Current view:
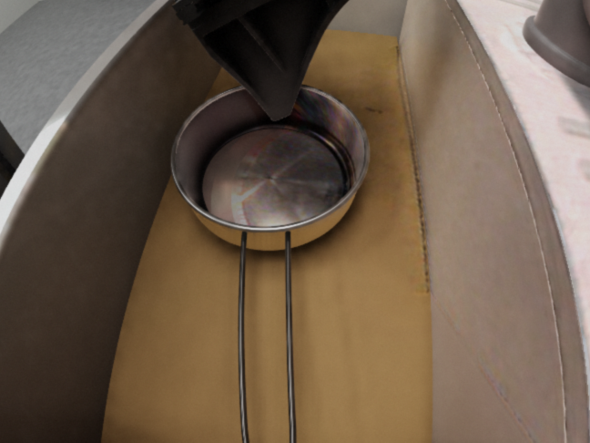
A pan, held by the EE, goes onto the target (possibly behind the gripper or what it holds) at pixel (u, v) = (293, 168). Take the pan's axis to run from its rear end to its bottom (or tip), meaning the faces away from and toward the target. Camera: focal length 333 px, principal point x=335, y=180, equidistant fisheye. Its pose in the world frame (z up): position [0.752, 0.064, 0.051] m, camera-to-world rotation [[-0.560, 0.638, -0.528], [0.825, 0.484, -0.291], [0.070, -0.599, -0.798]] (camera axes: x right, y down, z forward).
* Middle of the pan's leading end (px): x=271, y=179
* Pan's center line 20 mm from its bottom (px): x=269, y=156
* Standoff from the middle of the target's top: 2 mm
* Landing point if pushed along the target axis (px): x=272, y=182
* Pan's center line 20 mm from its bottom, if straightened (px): x=268, y=156
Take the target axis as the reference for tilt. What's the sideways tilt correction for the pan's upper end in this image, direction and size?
Left, 2°
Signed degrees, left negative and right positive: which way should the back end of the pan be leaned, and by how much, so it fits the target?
-2°
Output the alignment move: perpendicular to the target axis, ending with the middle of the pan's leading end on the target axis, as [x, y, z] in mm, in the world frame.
[-15.0, 3.3, 0.0]
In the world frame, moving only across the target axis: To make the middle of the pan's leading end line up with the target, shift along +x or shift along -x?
-x
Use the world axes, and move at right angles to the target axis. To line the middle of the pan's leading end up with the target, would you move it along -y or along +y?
+y
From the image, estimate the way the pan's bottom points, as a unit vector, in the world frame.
[0.02, -0.02, -1.00]
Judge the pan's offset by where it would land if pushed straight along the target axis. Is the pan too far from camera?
No
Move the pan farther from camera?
Yes
